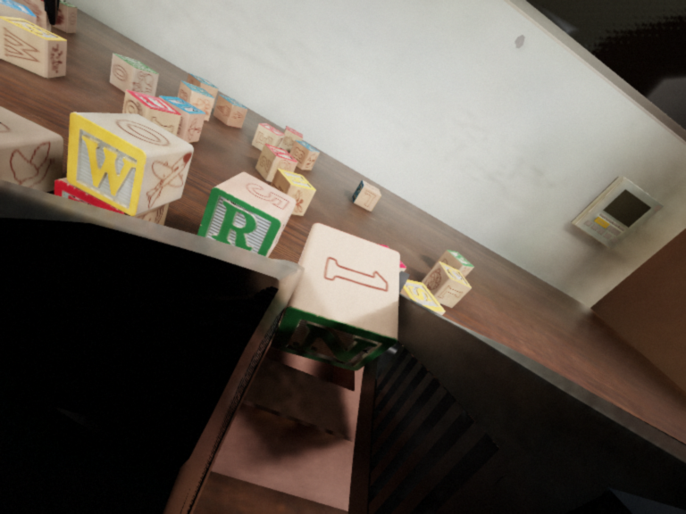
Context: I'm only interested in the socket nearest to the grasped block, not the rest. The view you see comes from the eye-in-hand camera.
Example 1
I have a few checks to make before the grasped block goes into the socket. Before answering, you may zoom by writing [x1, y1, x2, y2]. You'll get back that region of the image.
[180, 230, 390, 440]
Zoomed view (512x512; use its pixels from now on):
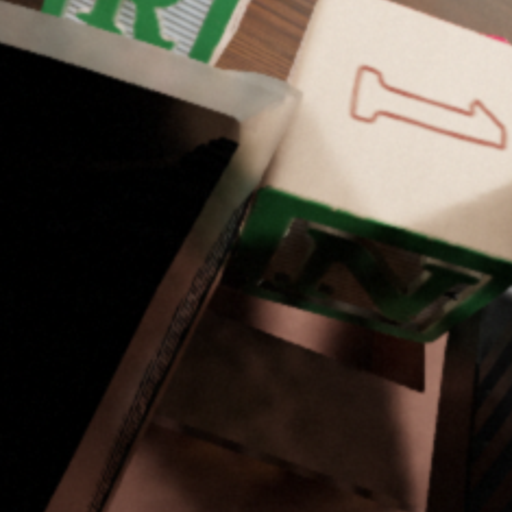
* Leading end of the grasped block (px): [348, 216]
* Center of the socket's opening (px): [324, 248]
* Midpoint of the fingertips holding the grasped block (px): [383, 163]
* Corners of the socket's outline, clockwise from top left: [245, 132], [425, 214], [424, 394], [177, 297]
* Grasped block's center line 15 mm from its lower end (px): [381, 168]
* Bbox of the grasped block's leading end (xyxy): [217, 102, 451, 346]
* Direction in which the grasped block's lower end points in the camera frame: [-0.33, 0.57, 0.75]
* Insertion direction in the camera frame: [-0.48, 0.76, 0.44]
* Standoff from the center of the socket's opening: 8.1 mm
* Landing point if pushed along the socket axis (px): [324, 251]

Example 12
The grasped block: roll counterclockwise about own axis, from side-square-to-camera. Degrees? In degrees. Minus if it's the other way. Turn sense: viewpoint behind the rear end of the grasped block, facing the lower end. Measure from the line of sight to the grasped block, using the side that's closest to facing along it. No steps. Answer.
+20

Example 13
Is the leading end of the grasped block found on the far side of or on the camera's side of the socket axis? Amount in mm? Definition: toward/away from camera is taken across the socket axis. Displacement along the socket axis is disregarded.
0.6 mm to the camera's side

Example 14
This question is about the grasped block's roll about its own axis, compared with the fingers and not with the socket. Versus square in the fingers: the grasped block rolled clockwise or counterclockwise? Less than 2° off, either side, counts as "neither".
Counterclockwise

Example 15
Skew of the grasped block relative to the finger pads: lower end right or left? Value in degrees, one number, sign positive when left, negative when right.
0

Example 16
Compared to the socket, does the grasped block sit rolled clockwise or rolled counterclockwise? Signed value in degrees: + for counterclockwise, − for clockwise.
+3

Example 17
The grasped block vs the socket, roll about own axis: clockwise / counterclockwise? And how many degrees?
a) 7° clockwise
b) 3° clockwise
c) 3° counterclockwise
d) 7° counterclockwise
c

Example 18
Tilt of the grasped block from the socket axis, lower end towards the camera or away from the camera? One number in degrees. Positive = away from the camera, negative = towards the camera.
+23
